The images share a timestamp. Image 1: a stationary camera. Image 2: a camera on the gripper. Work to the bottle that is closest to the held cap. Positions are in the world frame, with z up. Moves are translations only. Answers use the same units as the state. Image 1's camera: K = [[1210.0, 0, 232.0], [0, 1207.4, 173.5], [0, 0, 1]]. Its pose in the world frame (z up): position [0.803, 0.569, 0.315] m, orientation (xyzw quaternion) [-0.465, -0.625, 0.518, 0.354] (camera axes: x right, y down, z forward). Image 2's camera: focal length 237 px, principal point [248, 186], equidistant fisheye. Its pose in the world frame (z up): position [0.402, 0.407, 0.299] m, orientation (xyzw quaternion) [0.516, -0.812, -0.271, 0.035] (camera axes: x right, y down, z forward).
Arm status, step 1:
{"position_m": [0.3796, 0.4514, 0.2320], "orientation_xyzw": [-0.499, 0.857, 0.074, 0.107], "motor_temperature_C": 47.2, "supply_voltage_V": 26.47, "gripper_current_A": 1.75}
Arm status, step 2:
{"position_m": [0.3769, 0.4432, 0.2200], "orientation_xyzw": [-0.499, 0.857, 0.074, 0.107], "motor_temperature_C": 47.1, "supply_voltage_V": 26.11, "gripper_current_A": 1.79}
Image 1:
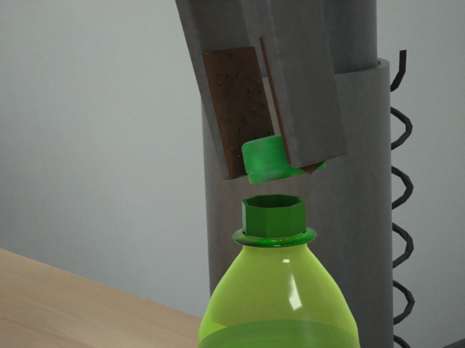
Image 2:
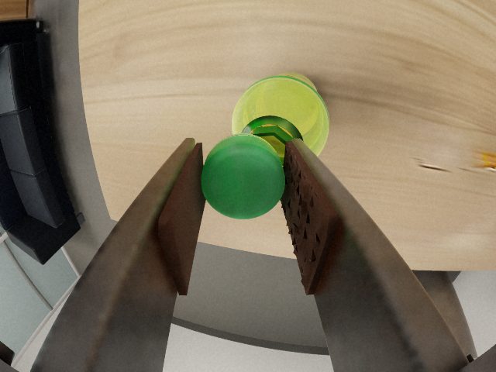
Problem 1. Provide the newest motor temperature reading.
47.1 C
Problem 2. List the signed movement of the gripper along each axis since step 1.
[-0.0027, -0.0082, -0.0120]
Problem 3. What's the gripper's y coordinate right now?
0.4432
